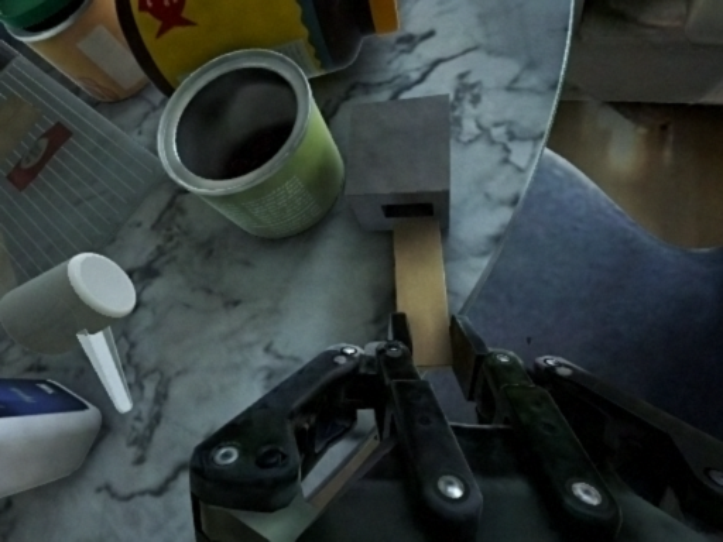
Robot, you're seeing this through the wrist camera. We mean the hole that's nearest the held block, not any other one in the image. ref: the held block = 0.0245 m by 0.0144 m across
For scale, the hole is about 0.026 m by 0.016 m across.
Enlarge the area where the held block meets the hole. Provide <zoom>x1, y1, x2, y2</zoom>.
<zoom>260, 150, 500, 390</zoom>
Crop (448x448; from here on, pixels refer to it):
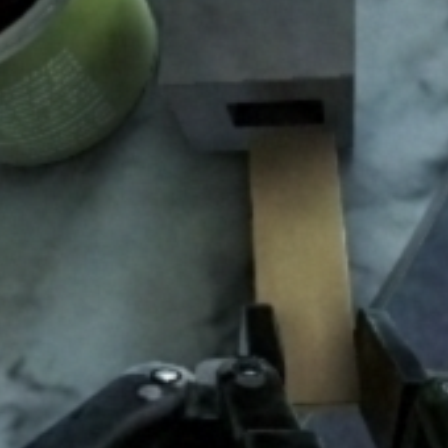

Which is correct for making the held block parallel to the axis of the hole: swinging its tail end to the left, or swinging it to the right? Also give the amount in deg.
Left, 5°

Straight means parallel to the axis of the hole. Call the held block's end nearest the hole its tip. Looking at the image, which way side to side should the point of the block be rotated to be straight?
Right

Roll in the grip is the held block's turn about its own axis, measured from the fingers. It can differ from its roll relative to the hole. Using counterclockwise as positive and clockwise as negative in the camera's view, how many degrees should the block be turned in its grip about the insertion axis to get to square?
-11°

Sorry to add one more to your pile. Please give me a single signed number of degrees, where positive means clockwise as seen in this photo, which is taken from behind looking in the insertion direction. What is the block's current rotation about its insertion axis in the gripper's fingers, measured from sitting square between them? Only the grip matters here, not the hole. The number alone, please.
-11

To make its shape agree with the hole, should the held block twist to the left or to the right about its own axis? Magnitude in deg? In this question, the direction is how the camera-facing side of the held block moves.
Left, 3°

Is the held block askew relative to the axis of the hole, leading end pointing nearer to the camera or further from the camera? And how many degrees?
Further, 7°

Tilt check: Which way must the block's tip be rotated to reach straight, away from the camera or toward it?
The tip must be rotated 7° toward the camera.

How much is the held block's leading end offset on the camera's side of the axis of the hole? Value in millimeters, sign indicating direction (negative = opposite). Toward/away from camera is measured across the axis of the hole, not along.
-14.4

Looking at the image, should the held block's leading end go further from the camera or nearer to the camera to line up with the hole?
Nearer

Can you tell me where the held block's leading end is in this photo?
(291, 147)

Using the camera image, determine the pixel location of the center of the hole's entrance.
(275, 114)

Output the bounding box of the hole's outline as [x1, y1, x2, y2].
[224, 99, 324, 127]

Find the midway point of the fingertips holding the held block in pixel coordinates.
(307, 338)

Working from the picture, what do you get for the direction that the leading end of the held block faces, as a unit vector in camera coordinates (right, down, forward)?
[0.00, -0.92, 0.39]

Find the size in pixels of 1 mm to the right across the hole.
3.6

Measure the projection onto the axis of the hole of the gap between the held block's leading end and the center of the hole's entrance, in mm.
3.9 mm

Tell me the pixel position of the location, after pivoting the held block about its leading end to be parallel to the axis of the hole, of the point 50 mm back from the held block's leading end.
(287, 315)

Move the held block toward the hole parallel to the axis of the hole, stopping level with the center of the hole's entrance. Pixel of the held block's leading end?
(291, 135)
